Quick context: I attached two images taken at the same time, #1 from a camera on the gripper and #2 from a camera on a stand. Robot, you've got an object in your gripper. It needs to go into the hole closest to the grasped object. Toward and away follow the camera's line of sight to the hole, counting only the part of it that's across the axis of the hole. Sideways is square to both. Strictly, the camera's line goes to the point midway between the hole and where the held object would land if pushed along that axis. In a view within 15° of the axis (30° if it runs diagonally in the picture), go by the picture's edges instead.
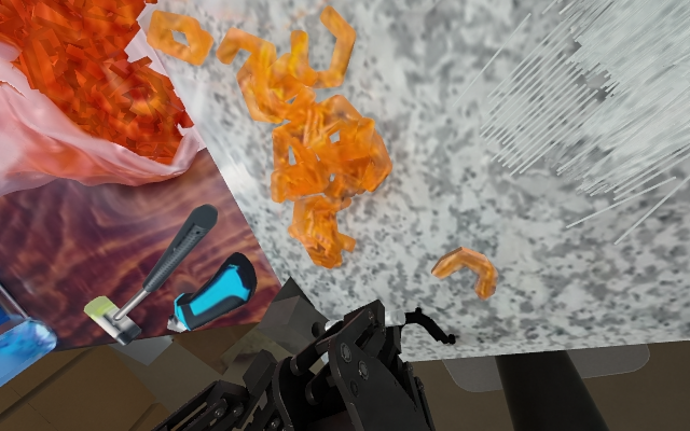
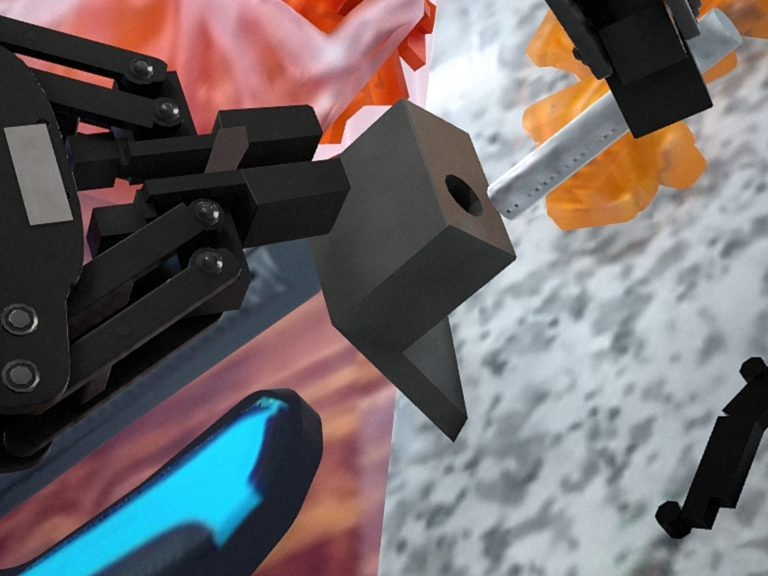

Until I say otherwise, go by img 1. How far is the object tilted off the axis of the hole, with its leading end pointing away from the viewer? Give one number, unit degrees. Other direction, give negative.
-2
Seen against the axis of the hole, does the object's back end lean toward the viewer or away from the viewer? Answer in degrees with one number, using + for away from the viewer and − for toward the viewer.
2
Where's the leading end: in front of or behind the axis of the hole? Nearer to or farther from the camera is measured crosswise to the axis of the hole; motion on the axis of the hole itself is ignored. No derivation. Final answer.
Behind
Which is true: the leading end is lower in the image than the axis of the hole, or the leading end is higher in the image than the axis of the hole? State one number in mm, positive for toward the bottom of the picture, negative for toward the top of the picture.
-0.2
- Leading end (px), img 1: [329, 327]
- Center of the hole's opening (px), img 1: [317, 330]
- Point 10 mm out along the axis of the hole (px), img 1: [328, 328]
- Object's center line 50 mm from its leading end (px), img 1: [394, 317]
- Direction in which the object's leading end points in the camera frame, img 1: [-0.75, 0.34, 0.57]
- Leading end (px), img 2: [501, 203]
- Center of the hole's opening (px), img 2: [464, 195]
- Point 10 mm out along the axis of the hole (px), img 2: [500, 163]
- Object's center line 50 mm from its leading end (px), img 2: [708, 41]
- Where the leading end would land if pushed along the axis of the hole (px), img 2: [482, 219]
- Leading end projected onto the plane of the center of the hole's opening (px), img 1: [324, 328]
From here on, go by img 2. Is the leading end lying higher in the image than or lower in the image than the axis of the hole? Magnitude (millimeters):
Lower, 5.8 mm
